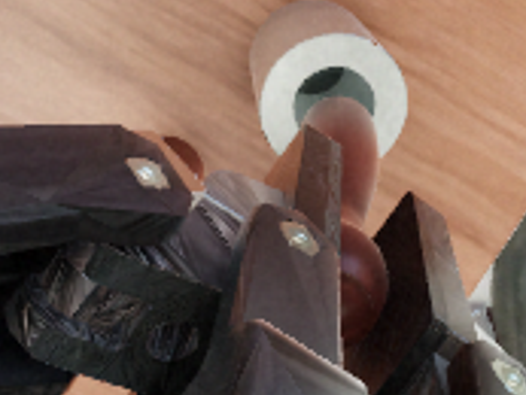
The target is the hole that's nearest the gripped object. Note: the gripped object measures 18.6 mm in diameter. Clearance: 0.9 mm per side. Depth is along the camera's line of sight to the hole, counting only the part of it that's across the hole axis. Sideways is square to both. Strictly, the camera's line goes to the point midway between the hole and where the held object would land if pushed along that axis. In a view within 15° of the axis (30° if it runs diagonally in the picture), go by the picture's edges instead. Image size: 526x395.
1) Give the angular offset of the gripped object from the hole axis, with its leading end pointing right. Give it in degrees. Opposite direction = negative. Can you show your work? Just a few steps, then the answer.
Leading end at (338, 130)
10 mm back along its center line: (337, 146)
If it were straight, that would be at (346, 147)
The difference has a component of 7.5 px left
At about 4.41 px/mm, that's 7.5 / 4.41 = 1.7 mm
Its rear end leans asin(1.7 / 10) = 10° that way, so its leading end points right
Answer: 10
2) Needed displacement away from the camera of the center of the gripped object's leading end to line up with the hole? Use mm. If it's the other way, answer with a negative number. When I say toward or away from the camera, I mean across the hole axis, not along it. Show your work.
Leading end at (338, 130), hole at (334, 106)
Gap along the axis ≈ 2.7 mm
Pushed straight in, it lands at (336, 126)
Its miss has a component of 18.6 px farther from the camera
Scale that way ≈ 3.85 px/mm
Offset = 18.6 / 3.85 = 4.8 mm
Answer: -4.8
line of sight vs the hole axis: 22 deg
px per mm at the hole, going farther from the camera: 3.9
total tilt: 11 deg
